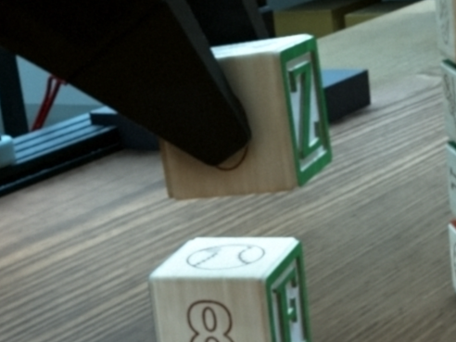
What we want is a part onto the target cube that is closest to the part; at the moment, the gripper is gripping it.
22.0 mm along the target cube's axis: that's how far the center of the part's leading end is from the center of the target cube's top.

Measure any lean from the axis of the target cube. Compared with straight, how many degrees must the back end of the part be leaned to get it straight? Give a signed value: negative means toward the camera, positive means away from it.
-5°
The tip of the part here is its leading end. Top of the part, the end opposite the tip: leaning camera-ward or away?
Away
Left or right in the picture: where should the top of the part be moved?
Right
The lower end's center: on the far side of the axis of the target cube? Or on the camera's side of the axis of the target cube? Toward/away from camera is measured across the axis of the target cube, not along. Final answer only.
Camera's side
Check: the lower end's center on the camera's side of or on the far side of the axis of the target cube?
Camera's side
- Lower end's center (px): [253, 181]
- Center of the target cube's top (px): [225, 255]
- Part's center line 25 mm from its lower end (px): [236, 70]
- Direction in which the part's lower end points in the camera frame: [0.17, 0.96, 0.21]
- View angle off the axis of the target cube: 72 deg
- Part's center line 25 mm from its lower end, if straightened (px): [240, 71]
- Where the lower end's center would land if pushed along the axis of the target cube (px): [264, 273]
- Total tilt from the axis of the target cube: 5 deg
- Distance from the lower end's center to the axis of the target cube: 19 mm
